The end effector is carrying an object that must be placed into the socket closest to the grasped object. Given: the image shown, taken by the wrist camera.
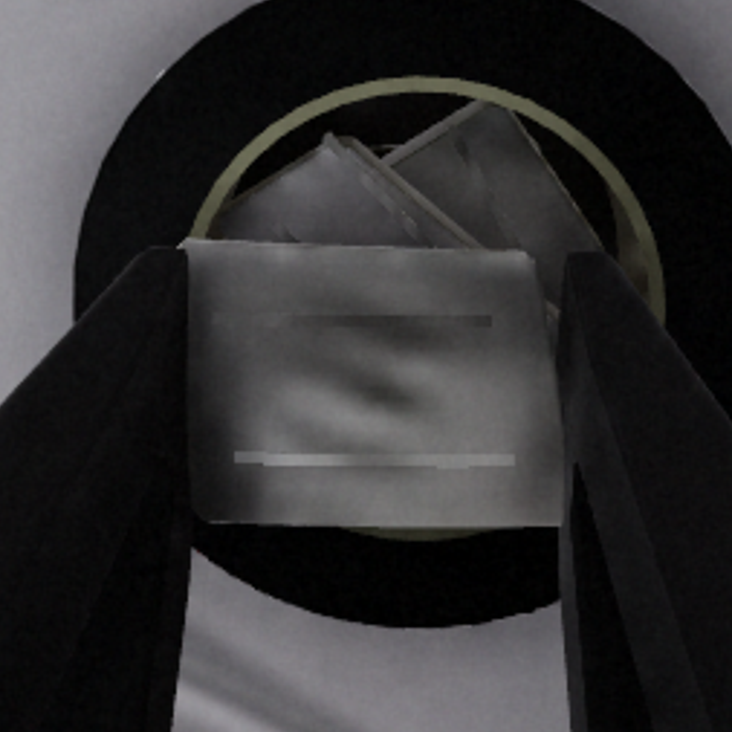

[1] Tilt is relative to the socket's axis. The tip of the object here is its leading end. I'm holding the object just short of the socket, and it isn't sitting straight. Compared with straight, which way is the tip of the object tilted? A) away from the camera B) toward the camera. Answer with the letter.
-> A
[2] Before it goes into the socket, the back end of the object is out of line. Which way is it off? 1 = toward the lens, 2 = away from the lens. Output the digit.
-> 1
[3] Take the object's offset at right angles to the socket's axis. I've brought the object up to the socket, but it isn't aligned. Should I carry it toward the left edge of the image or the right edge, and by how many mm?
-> The right edge, 3 mm
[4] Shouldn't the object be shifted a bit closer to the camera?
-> Yes
